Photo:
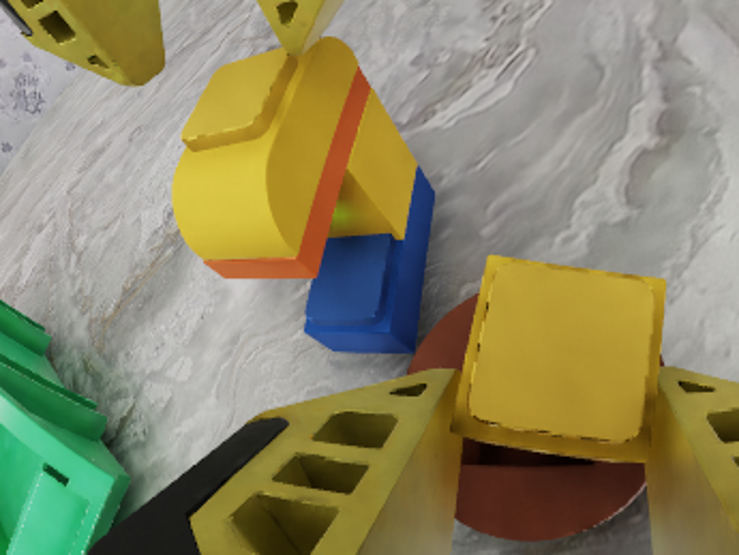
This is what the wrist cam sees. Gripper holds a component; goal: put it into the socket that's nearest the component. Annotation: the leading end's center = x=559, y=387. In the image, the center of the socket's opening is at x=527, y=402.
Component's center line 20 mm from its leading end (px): x=561, y=373
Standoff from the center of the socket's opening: 8.7 mm
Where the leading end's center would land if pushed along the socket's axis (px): x=564, y=395
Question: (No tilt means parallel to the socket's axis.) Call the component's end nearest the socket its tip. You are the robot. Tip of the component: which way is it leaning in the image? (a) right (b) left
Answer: b
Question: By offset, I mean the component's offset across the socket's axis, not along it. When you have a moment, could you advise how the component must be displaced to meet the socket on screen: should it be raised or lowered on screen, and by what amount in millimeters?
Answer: Lowered, 1.4 mm
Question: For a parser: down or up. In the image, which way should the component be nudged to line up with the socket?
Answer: down
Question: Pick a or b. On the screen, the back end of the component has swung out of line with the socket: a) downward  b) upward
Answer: a
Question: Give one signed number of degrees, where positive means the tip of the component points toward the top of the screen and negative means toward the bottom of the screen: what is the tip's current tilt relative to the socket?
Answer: 6
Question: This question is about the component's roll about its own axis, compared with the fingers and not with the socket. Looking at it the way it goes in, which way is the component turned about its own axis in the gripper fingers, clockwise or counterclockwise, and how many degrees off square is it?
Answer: 9° clockwise
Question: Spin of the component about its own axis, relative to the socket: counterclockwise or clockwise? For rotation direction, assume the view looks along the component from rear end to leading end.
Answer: Clockwise
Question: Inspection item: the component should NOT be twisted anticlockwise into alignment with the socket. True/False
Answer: False
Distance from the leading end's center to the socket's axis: 9.4 mm
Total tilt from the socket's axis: 12°
